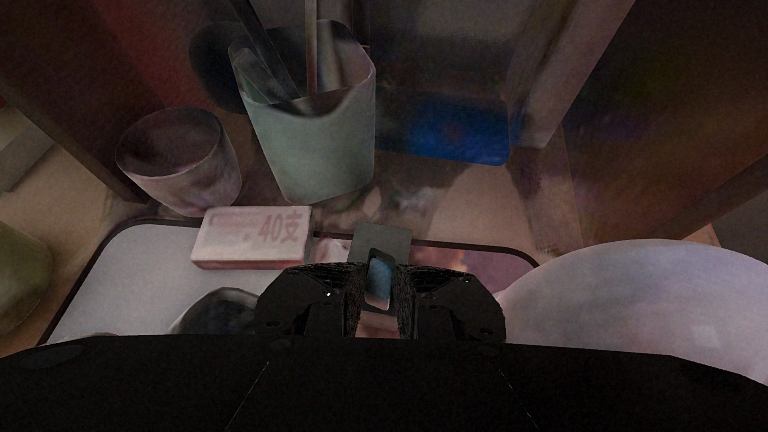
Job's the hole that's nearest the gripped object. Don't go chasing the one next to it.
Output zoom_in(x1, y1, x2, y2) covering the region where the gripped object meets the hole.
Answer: zoom_in(280, 230, 470, 420)
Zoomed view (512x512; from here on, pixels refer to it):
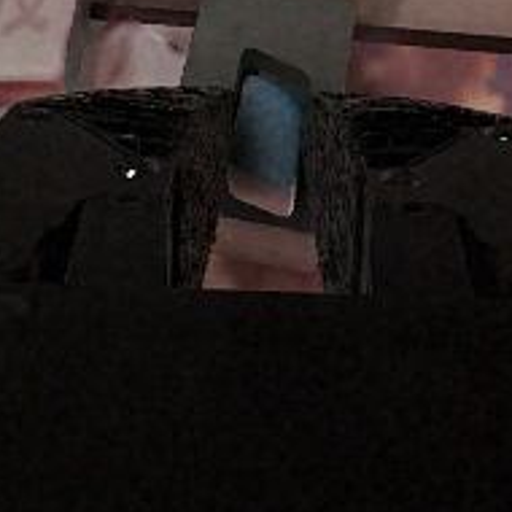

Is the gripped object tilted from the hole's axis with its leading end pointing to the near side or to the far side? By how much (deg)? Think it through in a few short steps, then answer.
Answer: Leading end at (267, 163)
10 mm back along its center line: (268, 141)
If it were straight, that would be at (267, 144)
The difference has a component of 3.7 px to the far side
At about 5.3 px/mm, that's 3.7 / 5.3 = 0.7 mm
Its rear end leans asin(0.7 / 10) = 4° that way, so its leading end points to the near side
Answer: Near side, 4°

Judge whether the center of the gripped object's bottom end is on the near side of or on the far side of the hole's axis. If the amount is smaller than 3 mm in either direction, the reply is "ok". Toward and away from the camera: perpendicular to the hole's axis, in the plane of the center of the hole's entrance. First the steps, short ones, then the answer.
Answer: Leading end at (267, 163), hole at (271, 106)
Gap along the axis ≈ 6.2 mm
Pushed straight in, it lands at (267, 173)
Its miss has a component of 67.1 px to the near side
Scale that way ≈ 4.76 px/mm
Offset = 67.1 / 4.76 = 14.1 mm
Answer: Near side

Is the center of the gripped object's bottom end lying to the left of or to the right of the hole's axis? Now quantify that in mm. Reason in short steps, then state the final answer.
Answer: Leading end at (267, 163), hole at (271, 106)
Gap along the axis ≈ 6.2 mm
Pushed straight in, it lands at (267, 173)
Its miss has a component of 2.2 px left
Scale that way ≈ 4.98 px/mm
Offset = 2.2 / 4.98 = 0.4 mm
Answer: Left, 0.4 mm

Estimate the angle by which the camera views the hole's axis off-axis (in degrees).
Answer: 22°

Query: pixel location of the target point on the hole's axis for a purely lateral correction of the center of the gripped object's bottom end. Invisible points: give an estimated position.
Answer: (271, 94)

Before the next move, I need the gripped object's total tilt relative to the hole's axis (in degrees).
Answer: 4°
